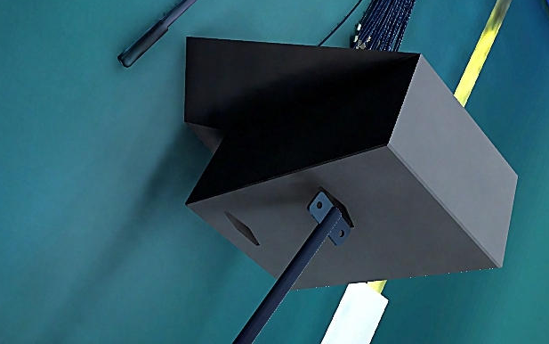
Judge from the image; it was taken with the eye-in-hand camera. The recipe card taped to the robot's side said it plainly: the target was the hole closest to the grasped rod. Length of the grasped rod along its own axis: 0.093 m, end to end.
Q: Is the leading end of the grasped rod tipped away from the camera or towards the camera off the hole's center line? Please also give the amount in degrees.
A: 7° towards

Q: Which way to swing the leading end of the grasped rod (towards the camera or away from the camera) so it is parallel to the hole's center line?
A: away

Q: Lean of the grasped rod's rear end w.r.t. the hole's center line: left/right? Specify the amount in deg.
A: 13° left

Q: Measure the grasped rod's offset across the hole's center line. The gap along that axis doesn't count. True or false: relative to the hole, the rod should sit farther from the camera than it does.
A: True

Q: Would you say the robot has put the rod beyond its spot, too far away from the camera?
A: No

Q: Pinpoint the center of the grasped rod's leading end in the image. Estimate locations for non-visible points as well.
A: (336, 210)

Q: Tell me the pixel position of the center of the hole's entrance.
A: (337, 207)

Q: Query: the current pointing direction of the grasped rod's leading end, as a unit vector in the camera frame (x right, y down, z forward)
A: [0.53, -0.69, 0.50]

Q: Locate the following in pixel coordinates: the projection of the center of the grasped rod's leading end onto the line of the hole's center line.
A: (331, 221)

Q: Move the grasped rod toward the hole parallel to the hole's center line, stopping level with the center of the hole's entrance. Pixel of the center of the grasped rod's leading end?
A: (342, 196)

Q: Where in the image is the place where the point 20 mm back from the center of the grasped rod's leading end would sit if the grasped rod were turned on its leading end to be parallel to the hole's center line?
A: (314, 266)

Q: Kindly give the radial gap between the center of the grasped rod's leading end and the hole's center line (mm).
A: 7.2
